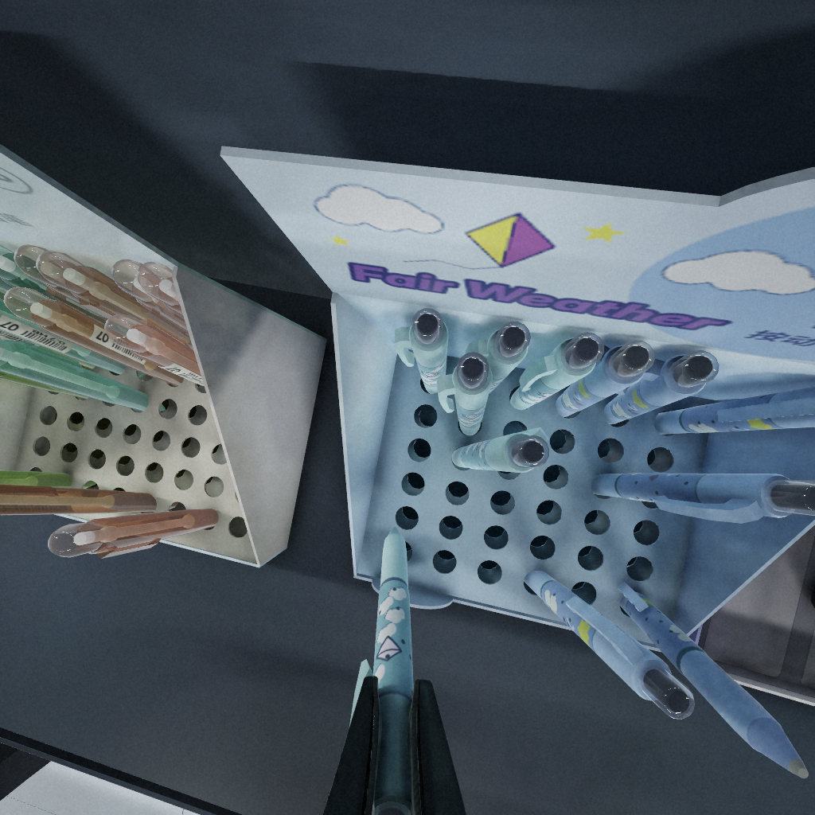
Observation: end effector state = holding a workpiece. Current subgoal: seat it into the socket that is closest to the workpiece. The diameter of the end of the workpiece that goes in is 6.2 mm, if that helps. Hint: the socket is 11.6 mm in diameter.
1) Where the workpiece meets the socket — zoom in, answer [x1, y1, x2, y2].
[350, 490, 450, 590]
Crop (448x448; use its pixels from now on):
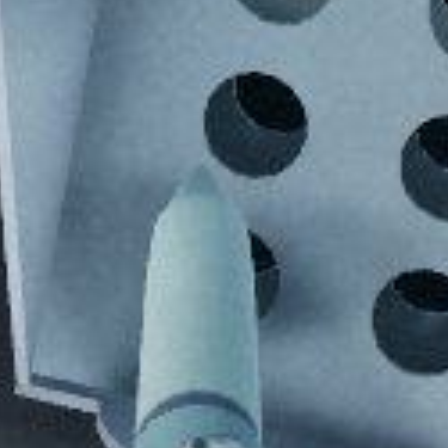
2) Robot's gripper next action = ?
Tilt the workpiece's back end 10.1 deg left and 11.8 deg toward the top of the picture, pivoting on its leading end. Move the workpiece 3.9 mm right and 3.0 mm toward the top of the picture. Then push it straight in.
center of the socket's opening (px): (254, 125)
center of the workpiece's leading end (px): (201, 175)
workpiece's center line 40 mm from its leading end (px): (198, 381)
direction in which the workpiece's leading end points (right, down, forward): [-0.02, -0.19, 0.98]
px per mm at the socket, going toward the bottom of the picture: 9.1
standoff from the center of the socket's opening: 10.9 mm
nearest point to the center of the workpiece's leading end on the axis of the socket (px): (238, 147)
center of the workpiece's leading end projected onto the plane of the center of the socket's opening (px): (220, 151)
